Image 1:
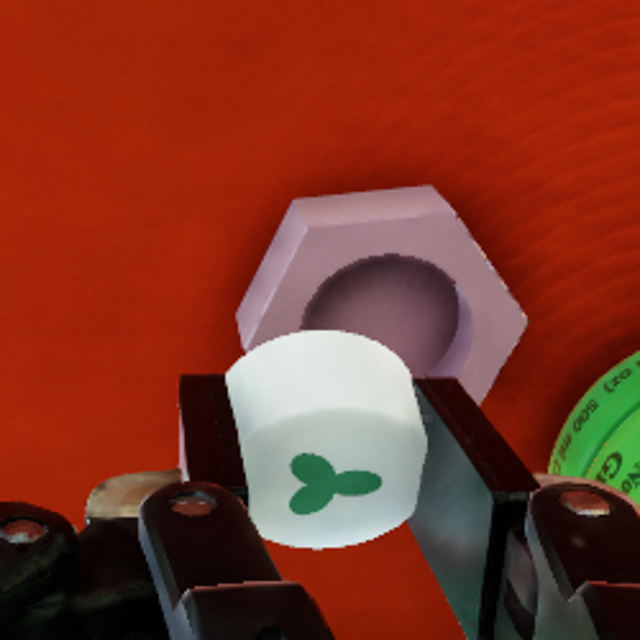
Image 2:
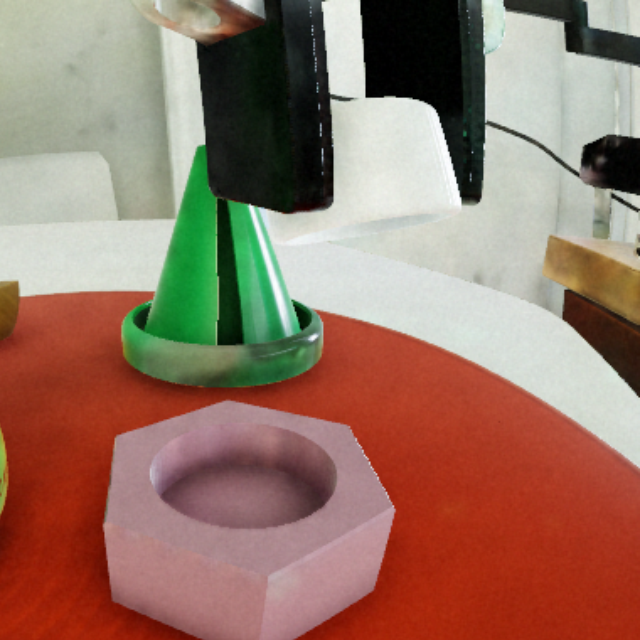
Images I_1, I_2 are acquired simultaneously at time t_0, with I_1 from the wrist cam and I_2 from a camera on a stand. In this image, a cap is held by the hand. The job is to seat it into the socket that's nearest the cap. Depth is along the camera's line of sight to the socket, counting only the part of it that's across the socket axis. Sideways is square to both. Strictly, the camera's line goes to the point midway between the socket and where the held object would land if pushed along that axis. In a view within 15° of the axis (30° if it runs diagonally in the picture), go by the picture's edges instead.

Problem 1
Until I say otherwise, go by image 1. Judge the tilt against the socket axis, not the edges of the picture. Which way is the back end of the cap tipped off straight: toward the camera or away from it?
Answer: The back end is tipped away from the camera.
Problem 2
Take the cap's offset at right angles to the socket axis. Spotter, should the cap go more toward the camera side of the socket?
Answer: No
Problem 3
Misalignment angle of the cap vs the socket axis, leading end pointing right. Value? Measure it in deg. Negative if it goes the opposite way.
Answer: 7
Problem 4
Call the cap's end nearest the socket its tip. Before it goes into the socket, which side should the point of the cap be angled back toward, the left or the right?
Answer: It should be angled back toward the left.
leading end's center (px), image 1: [312, 402]
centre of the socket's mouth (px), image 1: [385, 336]
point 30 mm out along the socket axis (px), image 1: [423, 406]
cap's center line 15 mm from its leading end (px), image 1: [327, 477]
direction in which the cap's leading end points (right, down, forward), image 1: [0.01, -0.60, 0.80]
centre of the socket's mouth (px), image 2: [244, 468]
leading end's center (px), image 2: [368, 228]
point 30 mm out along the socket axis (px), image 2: [247, 296]
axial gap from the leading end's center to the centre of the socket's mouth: 39.5 mm
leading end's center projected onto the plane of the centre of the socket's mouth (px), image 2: [348, 452]
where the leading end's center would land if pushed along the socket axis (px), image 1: [282, 310]
